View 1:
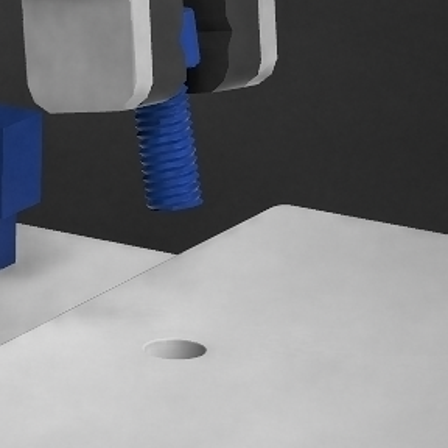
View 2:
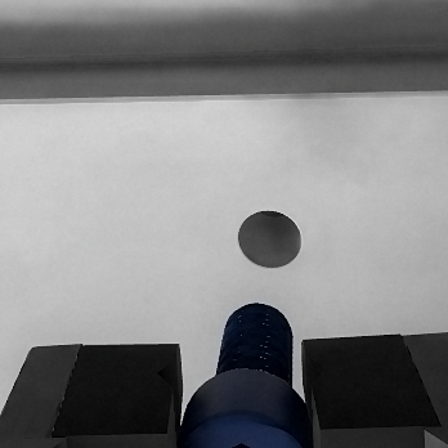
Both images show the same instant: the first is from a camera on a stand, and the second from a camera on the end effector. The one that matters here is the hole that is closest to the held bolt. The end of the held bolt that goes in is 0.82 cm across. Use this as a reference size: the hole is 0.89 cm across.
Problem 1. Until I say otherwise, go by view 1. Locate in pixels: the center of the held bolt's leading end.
[174, 205]
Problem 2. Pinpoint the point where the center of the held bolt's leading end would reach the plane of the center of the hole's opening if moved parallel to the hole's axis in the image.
[170, 348]
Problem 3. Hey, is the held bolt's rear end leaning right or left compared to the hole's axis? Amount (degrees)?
left, 10 degrees
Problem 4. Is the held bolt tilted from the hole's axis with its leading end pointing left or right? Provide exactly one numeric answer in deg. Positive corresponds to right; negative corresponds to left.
10
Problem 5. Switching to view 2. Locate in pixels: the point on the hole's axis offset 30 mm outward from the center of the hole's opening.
[255, 390]
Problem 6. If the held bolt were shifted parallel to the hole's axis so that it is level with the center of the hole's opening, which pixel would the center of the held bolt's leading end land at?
[267, 235]
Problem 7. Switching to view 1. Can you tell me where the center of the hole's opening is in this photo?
[174, 348]
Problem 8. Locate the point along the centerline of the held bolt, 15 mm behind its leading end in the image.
[160, 103]
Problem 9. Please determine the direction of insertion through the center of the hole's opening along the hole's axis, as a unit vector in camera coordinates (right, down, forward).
[-0.02, 0.95, 0.32]
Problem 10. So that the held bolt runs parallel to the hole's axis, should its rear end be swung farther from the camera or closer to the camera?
closer
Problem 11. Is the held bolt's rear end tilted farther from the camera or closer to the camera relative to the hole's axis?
farther
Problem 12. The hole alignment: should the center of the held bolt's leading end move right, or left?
right
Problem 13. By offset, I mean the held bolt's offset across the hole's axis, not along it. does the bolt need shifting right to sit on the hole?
yes
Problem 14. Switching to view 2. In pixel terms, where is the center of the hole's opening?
[269, 239]
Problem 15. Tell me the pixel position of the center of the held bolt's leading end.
[258, 335]
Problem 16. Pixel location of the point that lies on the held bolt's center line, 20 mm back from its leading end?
[248, 432]
